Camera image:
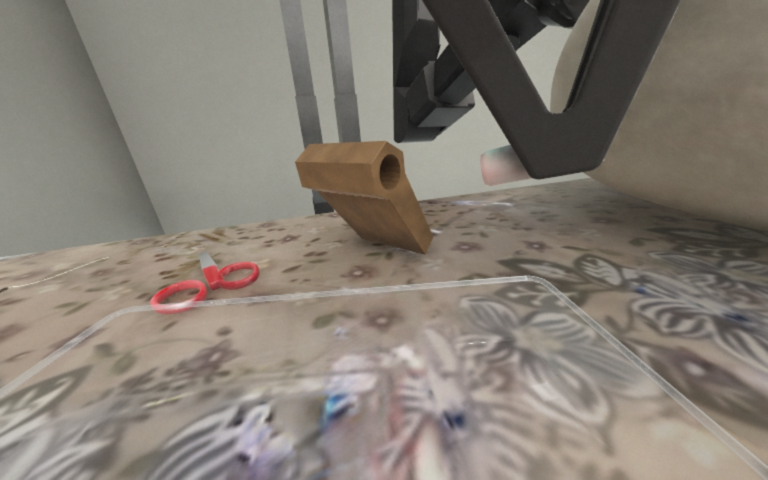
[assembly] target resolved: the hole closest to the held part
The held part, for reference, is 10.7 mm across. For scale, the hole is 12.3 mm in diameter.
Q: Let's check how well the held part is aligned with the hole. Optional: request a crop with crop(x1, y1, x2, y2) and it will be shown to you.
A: crop(280, 20, 520, 260)
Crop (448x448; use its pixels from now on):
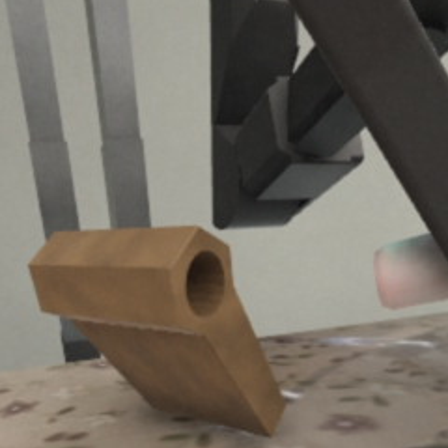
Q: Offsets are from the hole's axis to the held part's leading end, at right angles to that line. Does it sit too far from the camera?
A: Yes.
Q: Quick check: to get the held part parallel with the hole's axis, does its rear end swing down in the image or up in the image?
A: Down
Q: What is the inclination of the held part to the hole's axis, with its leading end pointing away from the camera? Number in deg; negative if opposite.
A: -8
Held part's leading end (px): [380, 280]
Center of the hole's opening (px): [206, 284]
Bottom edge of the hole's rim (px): [204, 318]
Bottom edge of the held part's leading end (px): [384, 312]
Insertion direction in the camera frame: [-0.79, -0.19, 0.58]
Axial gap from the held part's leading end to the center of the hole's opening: 29 mm
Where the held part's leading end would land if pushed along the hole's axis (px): [234, 275]
